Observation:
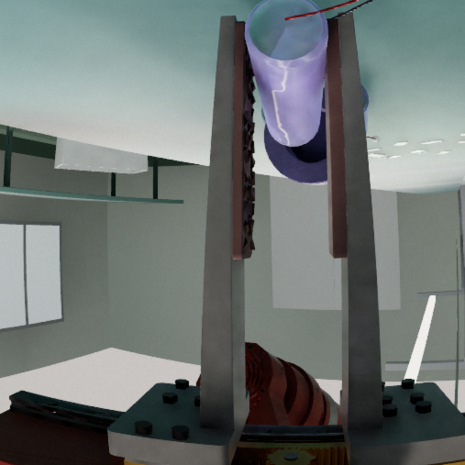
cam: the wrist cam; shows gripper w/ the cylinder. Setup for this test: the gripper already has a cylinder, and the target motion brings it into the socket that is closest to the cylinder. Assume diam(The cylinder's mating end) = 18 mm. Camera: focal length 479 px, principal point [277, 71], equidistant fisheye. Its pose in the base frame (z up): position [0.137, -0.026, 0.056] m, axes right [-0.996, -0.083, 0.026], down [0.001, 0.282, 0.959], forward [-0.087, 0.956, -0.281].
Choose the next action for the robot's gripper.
Tilt the cylinder's back end 13° left and 8° down in the image, pivoting on its leading end. Then push it straight in.
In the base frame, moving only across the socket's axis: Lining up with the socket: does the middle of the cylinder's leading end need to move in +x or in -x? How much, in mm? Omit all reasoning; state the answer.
-x, 0.1 mm
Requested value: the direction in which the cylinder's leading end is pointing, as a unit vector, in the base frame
[-0.13, 0.98, 0.13]
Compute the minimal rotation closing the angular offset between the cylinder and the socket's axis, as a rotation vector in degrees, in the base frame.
[-7, -3, 13]
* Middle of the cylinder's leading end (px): [293, 121]
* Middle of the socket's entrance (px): [310, 134]
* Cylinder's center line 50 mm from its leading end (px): [289, 59]
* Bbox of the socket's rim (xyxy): [283, 106, 339, 162]
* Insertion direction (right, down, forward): [0.27, 0.26, 0.92]
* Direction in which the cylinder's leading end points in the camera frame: [0.05, 0.40, 0.91]
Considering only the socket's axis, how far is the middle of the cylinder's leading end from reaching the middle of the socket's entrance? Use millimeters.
Unclear when looking along the axis: roughly 25 to 45 mm. A side view would settle it.
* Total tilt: 15°
